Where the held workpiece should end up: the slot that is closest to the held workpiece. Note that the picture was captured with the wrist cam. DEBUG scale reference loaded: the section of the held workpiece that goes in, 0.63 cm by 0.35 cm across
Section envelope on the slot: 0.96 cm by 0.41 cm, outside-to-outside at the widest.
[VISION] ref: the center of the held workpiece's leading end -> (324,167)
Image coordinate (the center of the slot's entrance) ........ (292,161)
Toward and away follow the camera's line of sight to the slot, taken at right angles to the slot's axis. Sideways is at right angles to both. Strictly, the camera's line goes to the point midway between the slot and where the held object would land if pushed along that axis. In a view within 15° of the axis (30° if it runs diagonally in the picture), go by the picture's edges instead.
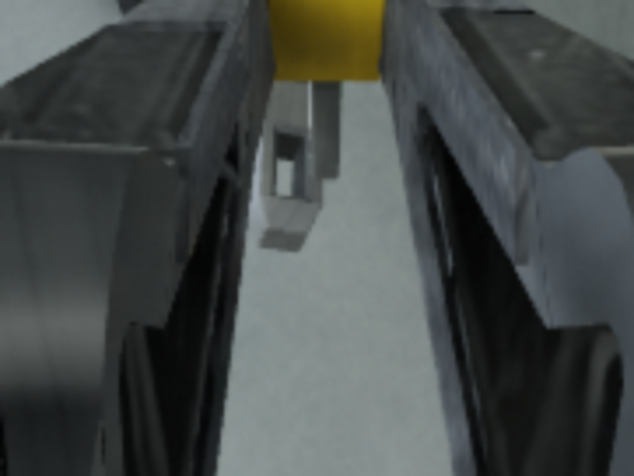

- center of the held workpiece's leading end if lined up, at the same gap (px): (323,101)
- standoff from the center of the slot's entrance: 16.1 mm
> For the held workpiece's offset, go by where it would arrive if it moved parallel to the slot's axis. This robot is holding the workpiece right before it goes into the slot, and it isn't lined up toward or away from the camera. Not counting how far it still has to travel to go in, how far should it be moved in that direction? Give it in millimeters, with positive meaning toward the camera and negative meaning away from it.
-8.5 mm
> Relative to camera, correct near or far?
Far
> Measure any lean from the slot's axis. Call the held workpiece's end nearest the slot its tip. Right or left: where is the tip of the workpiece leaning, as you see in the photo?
right
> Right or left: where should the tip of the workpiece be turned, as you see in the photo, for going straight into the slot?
left
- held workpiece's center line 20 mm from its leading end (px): (325,80)
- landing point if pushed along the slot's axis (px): (292,225)
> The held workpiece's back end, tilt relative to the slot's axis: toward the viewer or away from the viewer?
toward
